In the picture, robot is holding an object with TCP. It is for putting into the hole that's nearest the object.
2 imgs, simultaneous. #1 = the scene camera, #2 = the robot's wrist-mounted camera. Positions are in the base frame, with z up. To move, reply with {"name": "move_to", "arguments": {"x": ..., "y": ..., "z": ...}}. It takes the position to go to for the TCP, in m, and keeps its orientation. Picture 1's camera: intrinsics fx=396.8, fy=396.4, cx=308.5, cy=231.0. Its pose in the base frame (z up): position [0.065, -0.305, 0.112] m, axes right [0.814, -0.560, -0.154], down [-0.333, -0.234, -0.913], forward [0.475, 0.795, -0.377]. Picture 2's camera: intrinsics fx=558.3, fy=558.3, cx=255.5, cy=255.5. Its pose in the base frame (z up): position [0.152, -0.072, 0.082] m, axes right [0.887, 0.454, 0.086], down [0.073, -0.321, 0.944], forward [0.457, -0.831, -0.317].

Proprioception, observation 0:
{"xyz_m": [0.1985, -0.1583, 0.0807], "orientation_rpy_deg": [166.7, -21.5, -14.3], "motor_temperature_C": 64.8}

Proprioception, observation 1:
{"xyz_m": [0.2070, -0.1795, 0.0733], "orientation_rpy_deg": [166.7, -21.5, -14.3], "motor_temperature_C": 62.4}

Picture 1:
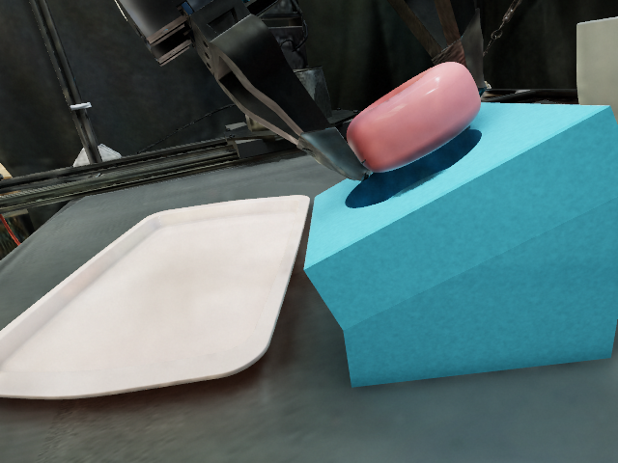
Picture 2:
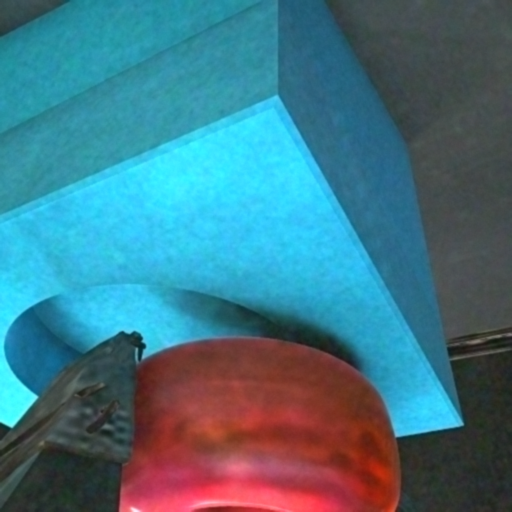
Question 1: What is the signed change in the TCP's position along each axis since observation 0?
[0.0085, -0.0212, -0.0074]
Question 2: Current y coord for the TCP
-0.1795
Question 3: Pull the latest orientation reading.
[166.7, -21.5, -14.3]
